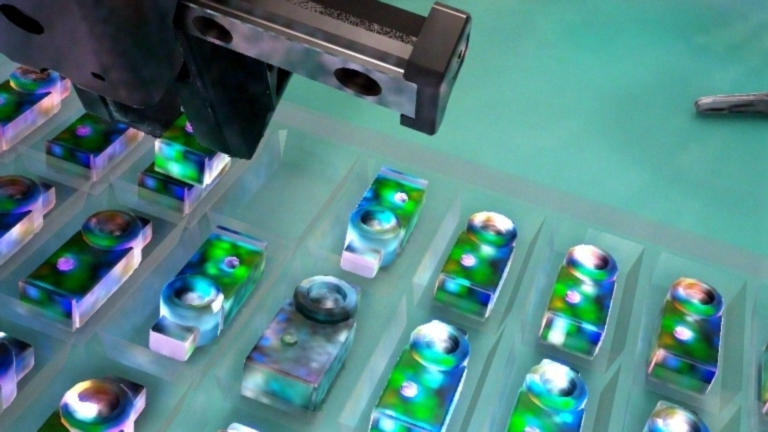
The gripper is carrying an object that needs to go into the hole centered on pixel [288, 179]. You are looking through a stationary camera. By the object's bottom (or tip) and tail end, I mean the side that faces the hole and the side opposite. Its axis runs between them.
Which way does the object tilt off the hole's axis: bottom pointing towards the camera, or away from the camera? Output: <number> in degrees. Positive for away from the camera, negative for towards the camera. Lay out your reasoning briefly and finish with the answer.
If it were straight, the object would be seen about 58° from end-on
It's seen about 51° from end-on
Its tail end leans 58 - 51 = 7° towards the camera, so its bottom points away from the camera
Final answer: +7
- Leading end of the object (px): [214, 138]
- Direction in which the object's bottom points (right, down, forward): [-0.17, 0.73, 0.66]
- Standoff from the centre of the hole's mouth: 8.7 mm
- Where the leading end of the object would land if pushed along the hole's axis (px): [211, 171]
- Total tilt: 6 degrees
